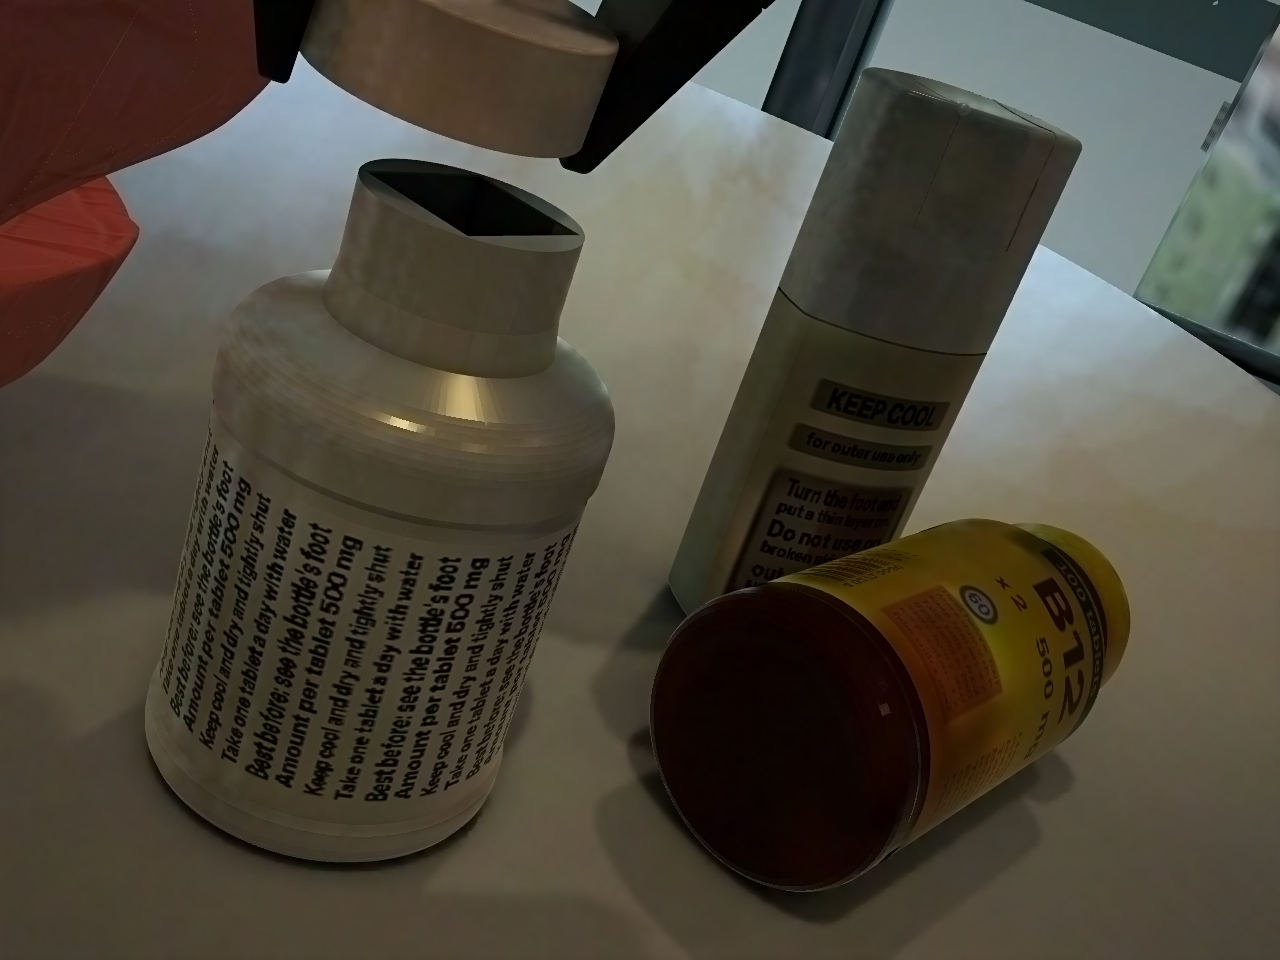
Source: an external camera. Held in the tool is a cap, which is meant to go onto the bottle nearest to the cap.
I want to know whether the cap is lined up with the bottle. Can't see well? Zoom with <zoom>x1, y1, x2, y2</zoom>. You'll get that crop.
<zoom>110, 0, 630, 520</zoom>
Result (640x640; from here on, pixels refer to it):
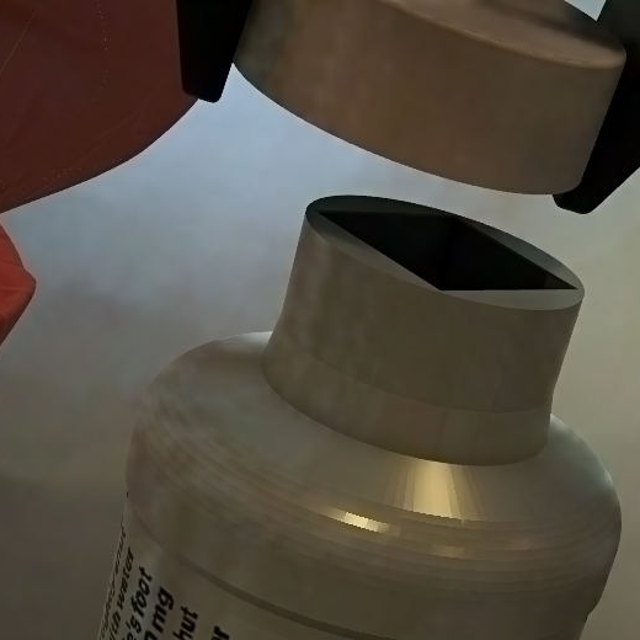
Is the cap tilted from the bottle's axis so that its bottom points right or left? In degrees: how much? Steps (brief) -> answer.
Bottom at (411, 111)
10 mm back along its center line: (440, 22)
If it were straight, that would be at (435, 20)
The difference has a component of 5.6 px right
At about 9.64 px/mm, that's 5.6 / 9.64 = 0.6 mm
Its back end leans asin(0.6 / 10) = 3° that way, so its bottom points left
Answer: left, 3°
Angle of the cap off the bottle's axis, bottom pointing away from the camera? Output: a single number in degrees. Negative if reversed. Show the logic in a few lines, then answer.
If it were straight, the cap would be seen about 78° from end-on
It's seen about 75° from end-on
Its back end leans 78 - 75 = 3° towards the camera, so its bottom points away from the camera
Answer: 3
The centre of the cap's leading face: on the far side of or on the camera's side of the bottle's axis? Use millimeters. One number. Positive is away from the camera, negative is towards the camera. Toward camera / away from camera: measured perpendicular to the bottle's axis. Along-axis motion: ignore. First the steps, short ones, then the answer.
Bottom at (411, 111), bottle at (447, 250)
Gap along the axis ≈ 11.6 mm
Pushed straight on, it lands at (385, 212)
Its miss has a component of 18.0 px away from the camera
Scale that way ≈ 2.47 px/mm
Offset = 18.0 / 2.47 = 7.3 mm
Answer: 7.3
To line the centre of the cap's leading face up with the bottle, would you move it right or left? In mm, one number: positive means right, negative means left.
7.6
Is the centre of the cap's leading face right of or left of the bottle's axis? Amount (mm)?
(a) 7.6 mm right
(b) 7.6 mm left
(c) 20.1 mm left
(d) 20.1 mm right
b
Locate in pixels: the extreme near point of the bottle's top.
(439, 293)
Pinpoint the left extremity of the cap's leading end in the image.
(233, 44)
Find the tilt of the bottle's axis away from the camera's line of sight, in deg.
74°
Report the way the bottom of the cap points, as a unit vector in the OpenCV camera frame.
[-0.37, 0.81, 0.45]
